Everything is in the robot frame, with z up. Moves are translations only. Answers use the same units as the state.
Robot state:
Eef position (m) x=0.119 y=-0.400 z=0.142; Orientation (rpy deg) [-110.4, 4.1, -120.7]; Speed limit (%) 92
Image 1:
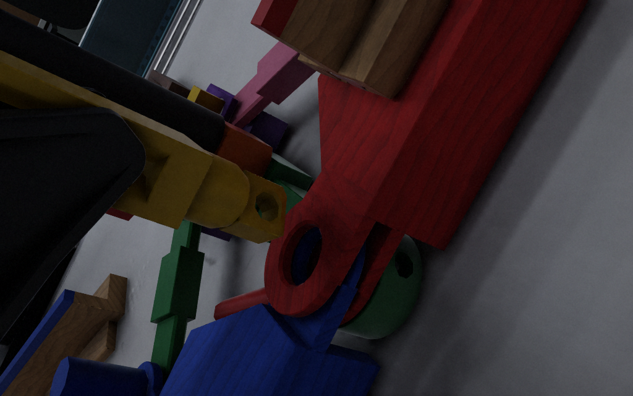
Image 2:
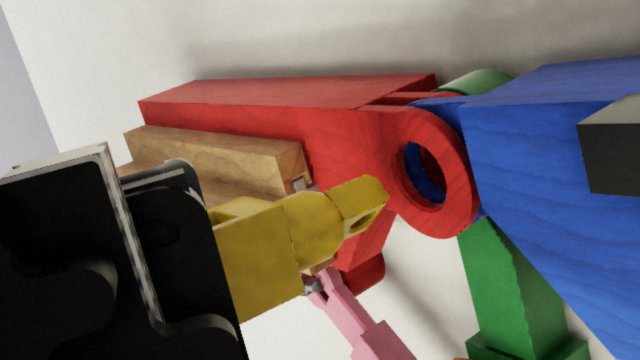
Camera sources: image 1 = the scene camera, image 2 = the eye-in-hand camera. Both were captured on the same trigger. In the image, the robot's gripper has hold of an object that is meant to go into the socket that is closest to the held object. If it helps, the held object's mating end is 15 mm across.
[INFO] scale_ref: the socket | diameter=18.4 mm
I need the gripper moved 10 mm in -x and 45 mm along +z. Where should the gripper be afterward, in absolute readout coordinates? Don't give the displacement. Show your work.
Now at x=0.119 y=-0.400 z=0.142
Move by x=-0.010 y=0.000 z=0.045
x: 0.119 - 0.010 = 0.109
y: -0.400 + 0.000 = -0.400
z: 0.142 + 0.045 = 0.187
Answer: x=0.109 y=-0.400 z=0.187
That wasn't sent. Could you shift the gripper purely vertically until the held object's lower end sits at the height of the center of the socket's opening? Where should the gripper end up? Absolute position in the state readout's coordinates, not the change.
x=0.119 y=-0.400 z=0.132
